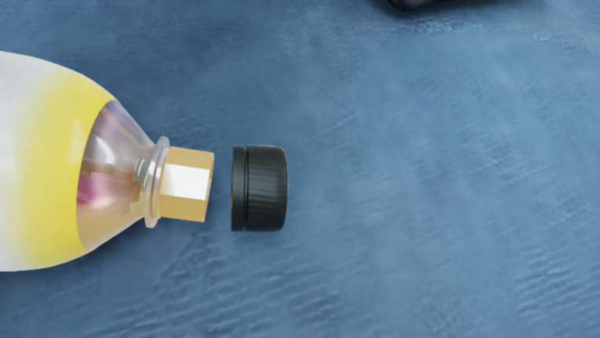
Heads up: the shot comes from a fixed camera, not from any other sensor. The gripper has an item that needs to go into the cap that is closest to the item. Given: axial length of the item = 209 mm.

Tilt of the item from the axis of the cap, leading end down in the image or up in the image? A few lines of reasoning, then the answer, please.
Leading end at [208, 188]
50 mm back along its center line: [46, 166]
If it were straight, that would be at [44, 186]
The difference has a component of 20.2 px up in the image
At about 3.21 px/mm, that's 20.2 / 3.21 = 6.3 mm
Its back end leans asin(6.3 / 50) = 7° that way, so its leading end points down in the image
Answer: Down
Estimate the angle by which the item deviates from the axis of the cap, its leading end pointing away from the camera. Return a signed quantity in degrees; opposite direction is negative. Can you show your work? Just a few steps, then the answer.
If it were straight, the item would be seen about 93° from end-on
It's seen about 93° from end-on
Its back end leans 93 - 93 = 0°
Answer: 0
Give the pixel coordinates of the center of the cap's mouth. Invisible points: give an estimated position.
[231, 188]
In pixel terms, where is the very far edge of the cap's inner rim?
[231, 188]
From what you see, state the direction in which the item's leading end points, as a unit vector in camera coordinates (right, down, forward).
[0.98, 0.14, 0.16]
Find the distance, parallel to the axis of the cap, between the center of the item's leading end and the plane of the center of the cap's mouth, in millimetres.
7.5 mm
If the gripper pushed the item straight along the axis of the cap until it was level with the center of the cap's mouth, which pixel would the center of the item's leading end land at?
[231, 188]
